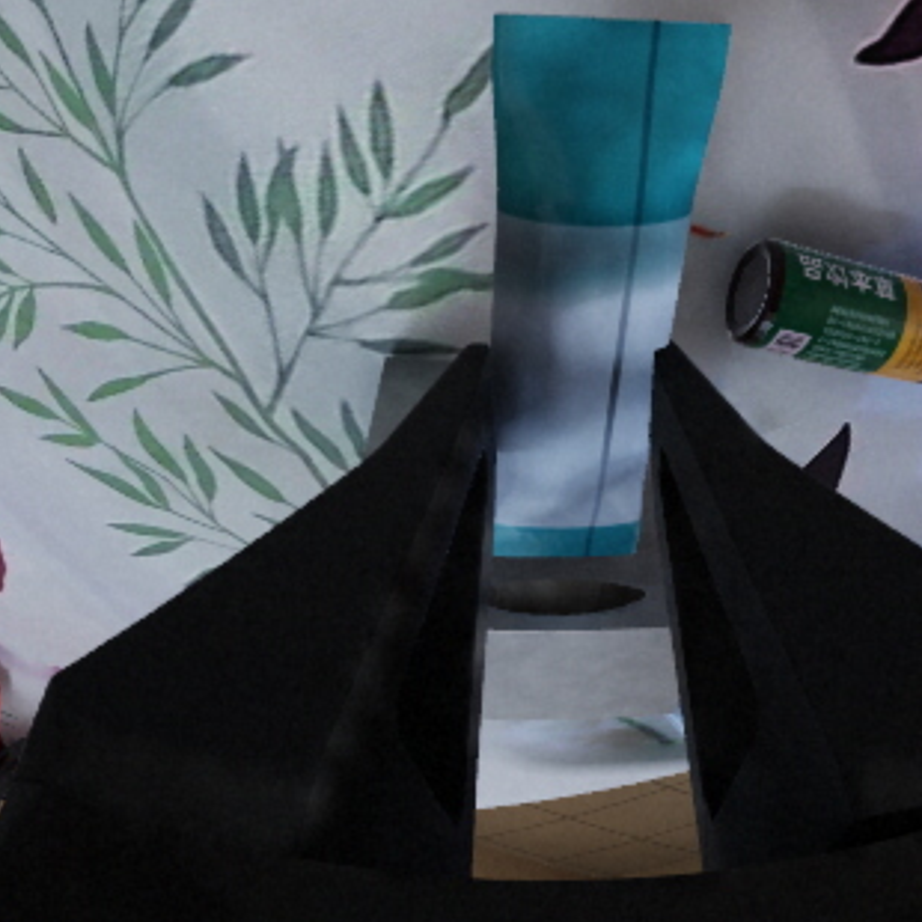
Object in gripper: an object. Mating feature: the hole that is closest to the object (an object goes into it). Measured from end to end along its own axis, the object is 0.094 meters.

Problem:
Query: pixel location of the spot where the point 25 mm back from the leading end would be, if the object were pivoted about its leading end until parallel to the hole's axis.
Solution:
[569, 454]

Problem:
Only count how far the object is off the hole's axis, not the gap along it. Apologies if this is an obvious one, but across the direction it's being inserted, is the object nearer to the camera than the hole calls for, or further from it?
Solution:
further

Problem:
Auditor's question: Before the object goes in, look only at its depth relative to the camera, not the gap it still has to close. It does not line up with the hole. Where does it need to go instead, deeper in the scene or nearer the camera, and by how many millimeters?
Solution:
Nearer the camera, 3 mm

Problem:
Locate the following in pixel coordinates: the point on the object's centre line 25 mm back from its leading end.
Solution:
[569, 464]

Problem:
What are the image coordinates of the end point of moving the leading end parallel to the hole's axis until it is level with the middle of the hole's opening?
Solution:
[556, 583]

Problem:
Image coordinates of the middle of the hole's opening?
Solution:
[558, 596]

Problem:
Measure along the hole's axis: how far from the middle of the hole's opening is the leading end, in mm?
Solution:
9 mm

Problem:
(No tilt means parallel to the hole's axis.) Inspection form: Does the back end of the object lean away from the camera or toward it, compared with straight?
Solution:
The back end leans 5° toward the camera.

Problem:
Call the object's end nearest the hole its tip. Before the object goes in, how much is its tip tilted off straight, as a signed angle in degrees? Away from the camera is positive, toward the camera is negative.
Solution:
+5°

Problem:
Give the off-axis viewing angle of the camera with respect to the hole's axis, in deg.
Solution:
36

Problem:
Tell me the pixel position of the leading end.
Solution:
[559, 555]

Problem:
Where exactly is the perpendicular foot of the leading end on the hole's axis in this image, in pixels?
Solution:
[561, 568]

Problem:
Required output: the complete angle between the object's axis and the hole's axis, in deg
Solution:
5
